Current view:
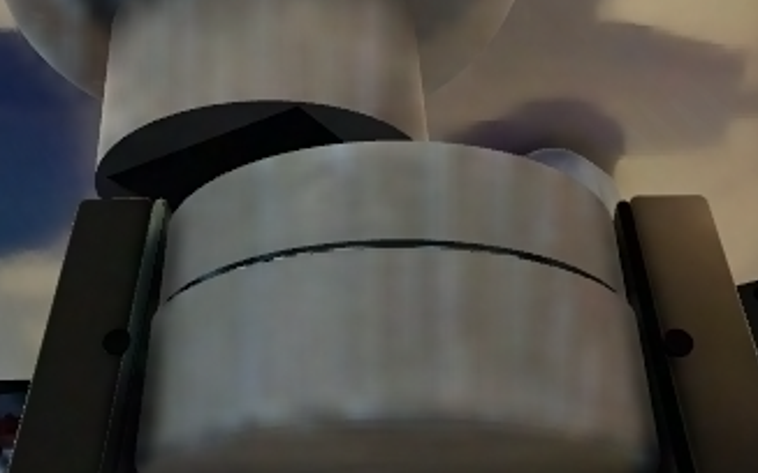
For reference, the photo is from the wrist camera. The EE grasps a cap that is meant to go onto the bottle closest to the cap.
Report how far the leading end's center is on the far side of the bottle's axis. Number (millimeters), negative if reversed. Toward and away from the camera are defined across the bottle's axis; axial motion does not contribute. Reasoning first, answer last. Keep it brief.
Leading end at (388, 252), bottle at (265, 188)
Gap along the axis ≈ 7.9 mm
Pushed straight on, it lands at (382, 170)
Its miss has a component of 12.2 px nearer to the camera
Scale that way ≈ 5.04 px/mm
Offset = 12.2 / 5.04 = 2.4 mm
Final answer: -2.4
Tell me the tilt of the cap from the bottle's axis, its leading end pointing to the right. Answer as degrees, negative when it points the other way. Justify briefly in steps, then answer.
Leading end at (388, 252)
10 mm back along its center line: (392, 369)
If it were straight, that would be at (398, 369)
The difference has a component of 6.6 px to the left
At about 12.4 px/mm, that's 6.6 / 12.4 = 0.5 mm
Its rear end leans asin(0.5 / 10) = 3° that way, so its leading end points to the right
Final answer: 3
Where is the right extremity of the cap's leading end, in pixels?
(609, 251)
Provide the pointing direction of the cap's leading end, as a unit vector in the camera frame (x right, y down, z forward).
[0.00, -0.79, 0.61]
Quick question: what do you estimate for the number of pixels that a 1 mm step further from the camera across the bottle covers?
5.0
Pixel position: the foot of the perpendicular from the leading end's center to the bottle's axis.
(266, 269)
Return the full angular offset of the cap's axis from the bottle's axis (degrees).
3 degrees
